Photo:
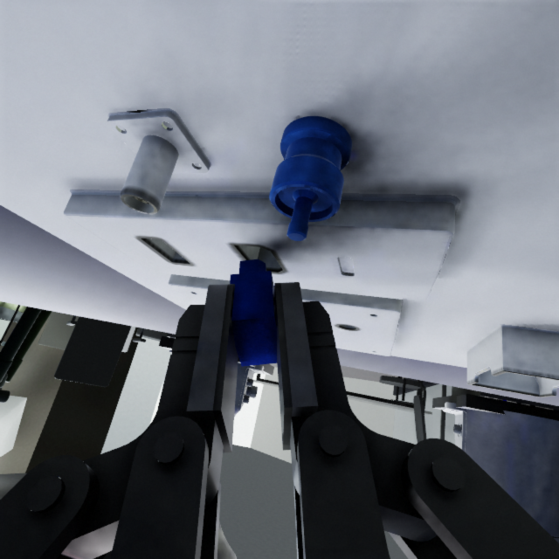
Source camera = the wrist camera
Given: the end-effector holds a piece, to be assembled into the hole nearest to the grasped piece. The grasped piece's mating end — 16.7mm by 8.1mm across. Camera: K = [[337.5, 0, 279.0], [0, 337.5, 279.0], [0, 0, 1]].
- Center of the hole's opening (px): [260, 260]
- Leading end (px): [256, 278]
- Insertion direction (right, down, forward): [0.20, -0.93, 0.32]
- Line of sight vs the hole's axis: 69°
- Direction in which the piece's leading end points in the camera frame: [-0.06, -0.68, 0.73]
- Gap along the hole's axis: 6.8 mm
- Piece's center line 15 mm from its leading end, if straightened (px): [245, 323]
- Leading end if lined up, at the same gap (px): [256, 278]
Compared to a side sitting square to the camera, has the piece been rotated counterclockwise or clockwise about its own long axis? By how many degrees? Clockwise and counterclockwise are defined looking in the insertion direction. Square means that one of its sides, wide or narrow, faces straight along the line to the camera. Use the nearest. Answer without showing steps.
8° counterclockwise
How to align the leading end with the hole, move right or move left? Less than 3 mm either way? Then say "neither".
neither
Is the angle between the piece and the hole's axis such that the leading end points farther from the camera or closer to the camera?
Farther
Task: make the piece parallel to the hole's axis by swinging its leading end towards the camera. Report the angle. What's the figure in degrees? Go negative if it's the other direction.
30
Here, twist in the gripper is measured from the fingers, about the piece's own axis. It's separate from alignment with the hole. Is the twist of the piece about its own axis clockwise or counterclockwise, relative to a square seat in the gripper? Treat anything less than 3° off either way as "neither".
Counterclockwise
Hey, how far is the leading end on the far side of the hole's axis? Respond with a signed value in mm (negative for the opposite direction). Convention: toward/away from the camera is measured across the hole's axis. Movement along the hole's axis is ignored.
0.0
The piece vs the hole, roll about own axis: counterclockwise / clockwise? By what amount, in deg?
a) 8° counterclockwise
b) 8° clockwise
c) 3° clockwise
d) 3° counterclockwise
b
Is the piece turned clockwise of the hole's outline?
Yes.
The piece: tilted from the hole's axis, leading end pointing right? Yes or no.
No
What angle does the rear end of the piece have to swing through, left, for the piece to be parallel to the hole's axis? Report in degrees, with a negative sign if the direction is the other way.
10
